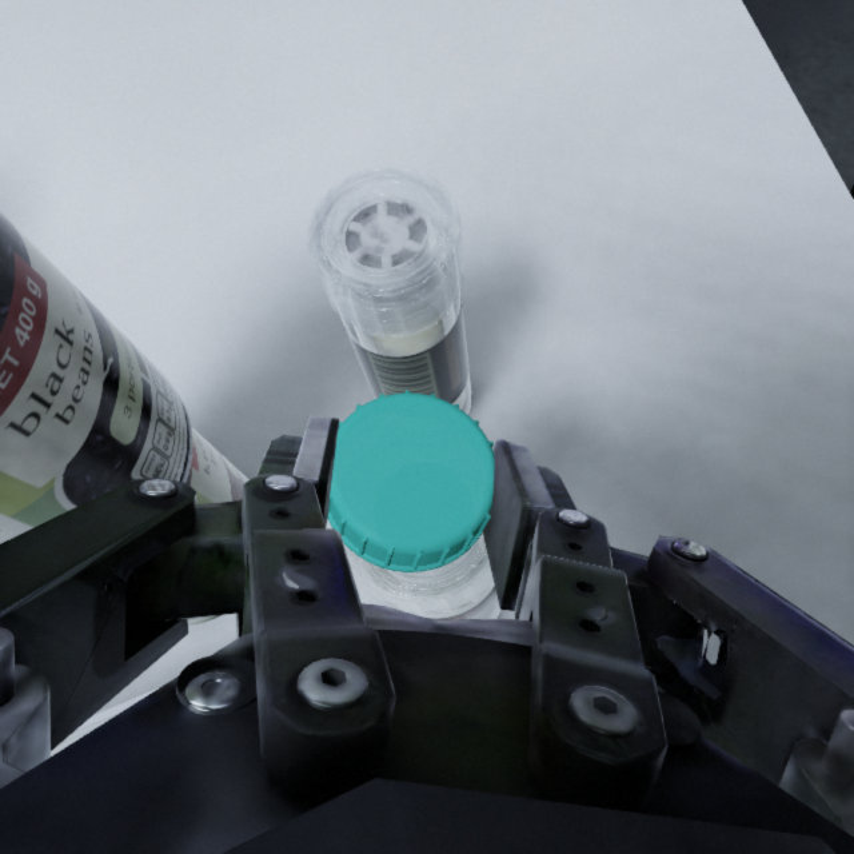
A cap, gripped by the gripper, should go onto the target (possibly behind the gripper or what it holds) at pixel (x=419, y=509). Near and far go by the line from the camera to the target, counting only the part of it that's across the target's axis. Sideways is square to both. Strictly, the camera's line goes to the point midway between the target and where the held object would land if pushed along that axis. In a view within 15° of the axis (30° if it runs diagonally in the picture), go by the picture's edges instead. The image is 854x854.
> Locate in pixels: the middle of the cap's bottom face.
[407, 486]
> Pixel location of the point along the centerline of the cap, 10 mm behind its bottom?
[412, 469]
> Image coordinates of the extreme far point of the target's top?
[385, 431]
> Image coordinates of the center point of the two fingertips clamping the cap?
[410, 472]
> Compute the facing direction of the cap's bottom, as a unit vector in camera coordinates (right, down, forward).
[-0.14, 0.44, 0.89]
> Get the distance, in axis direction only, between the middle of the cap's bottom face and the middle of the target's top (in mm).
19.3
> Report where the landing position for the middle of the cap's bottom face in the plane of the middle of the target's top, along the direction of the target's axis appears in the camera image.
[417, 508]
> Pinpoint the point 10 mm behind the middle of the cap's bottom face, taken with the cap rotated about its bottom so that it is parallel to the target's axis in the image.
[401, 472]
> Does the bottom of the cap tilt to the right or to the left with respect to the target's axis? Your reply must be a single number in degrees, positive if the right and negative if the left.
-14.3
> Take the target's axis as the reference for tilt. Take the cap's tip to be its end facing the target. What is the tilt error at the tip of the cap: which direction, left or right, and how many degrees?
Left, 14.3°
